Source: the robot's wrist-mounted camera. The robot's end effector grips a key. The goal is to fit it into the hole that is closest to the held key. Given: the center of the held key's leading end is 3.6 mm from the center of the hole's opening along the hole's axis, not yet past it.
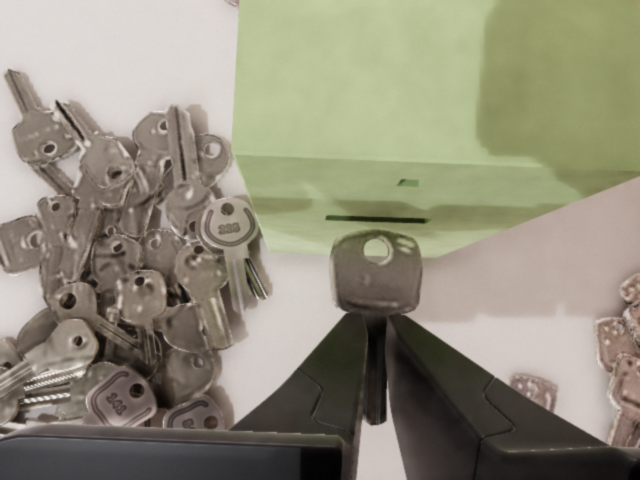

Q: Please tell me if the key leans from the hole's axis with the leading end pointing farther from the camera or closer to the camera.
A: farther

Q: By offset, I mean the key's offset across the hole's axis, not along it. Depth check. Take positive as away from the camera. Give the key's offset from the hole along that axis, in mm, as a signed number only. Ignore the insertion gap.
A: -4

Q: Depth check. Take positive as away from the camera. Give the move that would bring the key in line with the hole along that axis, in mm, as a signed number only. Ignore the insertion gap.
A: +4

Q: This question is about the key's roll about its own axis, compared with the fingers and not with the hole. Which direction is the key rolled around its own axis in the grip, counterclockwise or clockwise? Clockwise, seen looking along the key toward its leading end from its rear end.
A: clockwise

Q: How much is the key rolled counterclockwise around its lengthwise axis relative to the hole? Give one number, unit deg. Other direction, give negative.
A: 1

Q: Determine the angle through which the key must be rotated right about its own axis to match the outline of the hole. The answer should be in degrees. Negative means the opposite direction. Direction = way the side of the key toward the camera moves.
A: 1

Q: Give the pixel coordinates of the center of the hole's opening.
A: (377, 219)

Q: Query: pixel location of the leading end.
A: (376, 229)

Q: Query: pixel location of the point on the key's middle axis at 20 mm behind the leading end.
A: (375, 309)

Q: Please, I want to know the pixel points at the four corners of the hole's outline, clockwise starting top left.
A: (326, 215), (433, 218), (425, 223), (324, 220)

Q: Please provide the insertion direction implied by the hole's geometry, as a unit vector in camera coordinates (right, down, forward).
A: [0.02, -0.99, 0.16]

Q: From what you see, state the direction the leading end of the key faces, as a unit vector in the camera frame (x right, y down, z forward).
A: [0.04, -0.98, 0.19]

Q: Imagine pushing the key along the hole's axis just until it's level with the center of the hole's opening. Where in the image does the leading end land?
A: (376, 215)

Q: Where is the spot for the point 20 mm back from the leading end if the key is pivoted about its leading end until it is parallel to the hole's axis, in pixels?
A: (376, 309)

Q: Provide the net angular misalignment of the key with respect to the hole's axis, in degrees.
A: 2
